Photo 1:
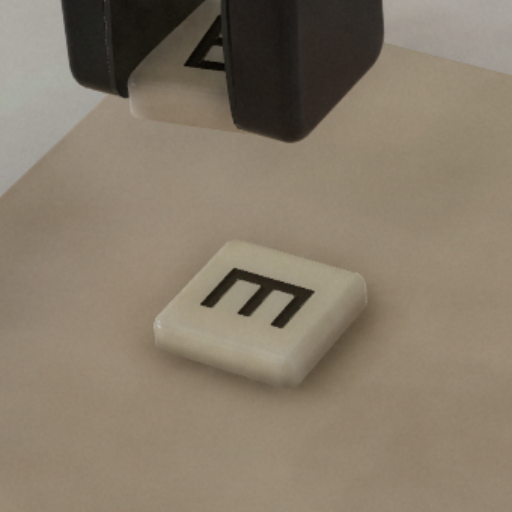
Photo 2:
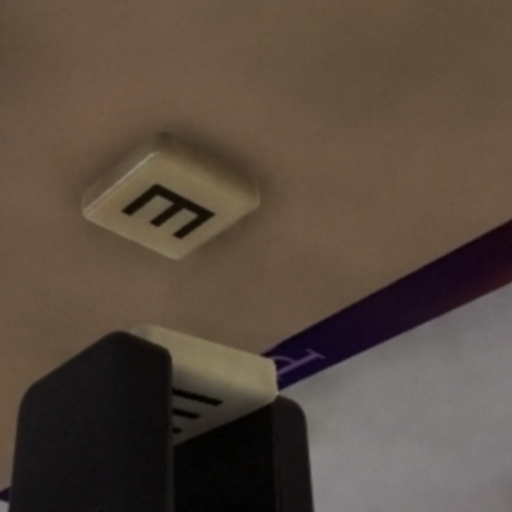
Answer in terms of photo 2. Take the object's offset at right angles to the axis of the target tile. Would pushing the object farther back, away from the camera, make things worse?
No
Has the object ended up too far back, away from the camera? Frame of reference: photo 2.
No
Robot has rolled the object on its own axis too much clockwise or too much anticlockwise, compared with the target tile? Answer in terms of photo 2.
anticlockwise
